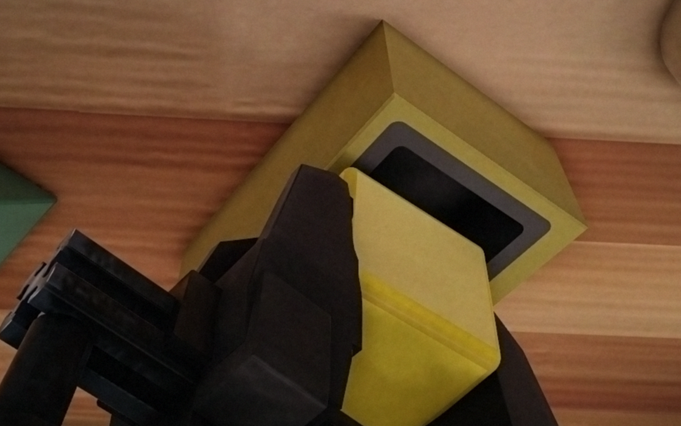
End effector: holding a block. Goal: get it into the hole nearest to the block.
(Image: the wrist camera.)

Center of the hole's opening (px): (410, 239)
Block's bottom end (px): (371, 255)
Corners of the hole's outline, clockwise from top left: (399, 142), (527, 228), (420, 321), (295, 250)
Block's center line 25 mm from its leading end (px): (367, 354)
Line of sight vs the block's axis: 38 degrees
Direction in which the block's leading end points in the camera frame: [0.07, -0.55, 0.83]
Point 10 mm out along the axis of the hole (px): (416, 275)
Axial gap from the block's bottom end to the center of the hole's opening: 4 mm
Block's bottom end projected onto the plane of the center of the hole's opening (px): (369, 240)

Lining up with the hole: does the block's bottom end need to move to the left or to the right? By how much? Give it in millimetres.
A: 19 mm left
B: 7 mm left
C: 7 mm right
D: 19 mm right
C

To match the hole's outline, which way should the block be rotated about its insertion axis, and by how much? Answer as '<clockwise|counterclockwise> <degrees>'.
clockwise 3

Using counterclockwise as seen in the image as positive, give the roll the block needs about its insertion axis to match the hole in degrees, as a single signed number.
-3

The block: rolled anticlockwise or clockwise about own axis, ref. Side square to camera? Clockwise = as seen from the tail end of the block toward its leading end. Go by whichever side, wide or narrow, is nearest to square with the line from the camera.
Clockwise

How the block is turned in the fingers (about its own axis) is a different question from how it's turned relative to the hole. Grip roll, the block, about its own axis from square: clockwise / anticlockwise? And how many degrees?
Anticlockwise, 8 degrees

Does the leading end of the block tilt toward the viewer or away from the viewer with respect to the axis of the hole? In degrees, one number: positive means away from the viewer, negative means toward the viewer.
3

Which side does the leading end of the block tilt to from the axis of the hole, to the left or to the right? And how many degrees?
Right, 4 degrees
